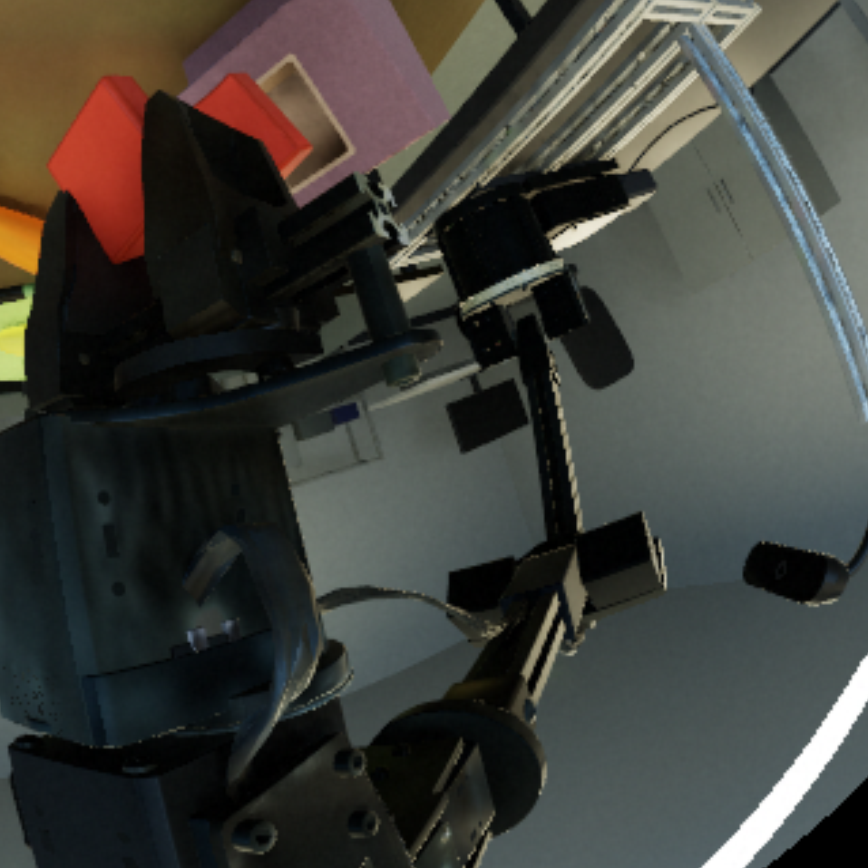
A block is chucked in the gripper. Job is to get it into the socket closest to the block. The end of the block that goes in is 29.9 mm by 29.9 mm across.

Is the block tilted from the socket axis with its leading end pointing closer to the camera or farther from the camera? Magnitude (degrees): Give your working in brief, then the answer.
Leading end at (249, 144)
50 mm back along its center line: (130, 169)
If it were straight, that would be at (135, 181)
The difference has a component of 1.3 px farther from the camera
At about 3.29 px/mm, that's 1.3 / 3.29 = 0.4 mm
Its rear end leans asin(0.4 / 50) = 0° that way
Answer: 0 deg
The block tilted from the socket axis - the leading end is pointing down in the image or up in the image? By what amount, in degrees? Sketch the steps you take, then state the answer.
Leading end at (249, 144)
50 mm back along its center line: (130, 169)
If it were straight, that would be at (135, 181)
The difference has a component of 13.1 px up in the image
At about 4.5 px/mm, that's 13.1 / 4.5 = 2.9 mm
Its rear end leans asin(2.9 / 50) = 3° that way, so its leading end points down in the image
Answer: 3 deg down
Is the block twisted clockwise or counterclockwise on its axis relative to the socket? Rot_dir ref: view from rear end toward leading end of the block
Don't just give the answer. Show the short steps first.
Across its leading end, its midline runs from (217, 107) to (282, 183)
Matched to the socket, that would run from (224, 100) to (275, 189)
So it's rolled about 12° counterclockwise
Answer: Counterclockwise
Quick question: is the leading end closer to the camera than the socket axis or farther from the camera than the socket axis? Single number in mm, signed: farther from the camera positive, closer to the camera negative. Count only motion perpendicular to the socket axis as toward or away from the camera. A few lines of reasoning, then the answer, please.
Leading end at (249, 144), socket at (281, 132)
Gap along the axis ≈ 26.8 mm
Pushed straight in, it lands at (291, 130)
Its miss has a component of 10.1 px closer to the camera
Scale that way ≈ 2.71 px/mm
Offset = 10.1 / 2.71 = 3.7 mm
Answer: -3.7
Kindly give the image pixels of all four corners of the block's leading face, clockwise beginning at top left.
(247, 70), (316, 146), (251, 216), (190, 141)
